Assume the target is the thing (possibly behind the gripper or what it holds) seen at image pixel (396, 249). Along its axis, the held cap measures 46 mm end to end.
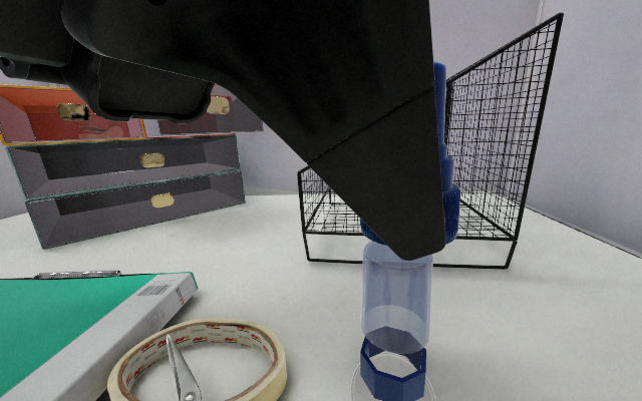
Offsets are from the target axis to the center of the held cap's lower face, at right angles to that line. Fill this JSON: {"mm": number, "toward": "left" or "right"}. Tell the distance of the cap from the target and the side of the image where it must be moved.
{"mm": 2.5, "toward": "left"}
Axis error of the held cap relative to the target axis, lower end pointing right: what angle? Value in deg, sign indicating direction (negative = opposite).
1
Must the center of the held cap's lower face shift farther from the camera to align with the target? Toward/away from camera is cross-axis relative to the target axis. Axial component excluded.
No
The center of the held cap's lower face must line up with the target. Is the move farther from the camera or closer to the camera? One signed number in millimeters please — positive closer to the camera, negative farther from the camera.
3.0
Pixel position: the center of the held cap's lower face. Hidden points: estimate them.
(406, 229)
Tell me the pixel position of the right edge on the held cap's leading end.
(456, 232)
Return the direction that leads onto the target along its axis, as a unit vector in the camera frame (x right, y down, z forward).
[0.05, 0.96, 0.27]
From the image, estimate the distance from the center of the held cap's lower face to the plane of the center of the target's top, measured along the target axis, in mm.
5.8 mm
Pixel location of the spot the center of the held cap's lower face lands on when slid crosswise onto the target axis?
(397, 232)
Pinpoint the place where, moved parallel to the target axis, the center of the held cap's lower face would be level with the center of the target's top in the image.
(405, 246)
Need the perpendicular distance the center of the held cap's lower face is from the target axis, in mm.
3.9 mm
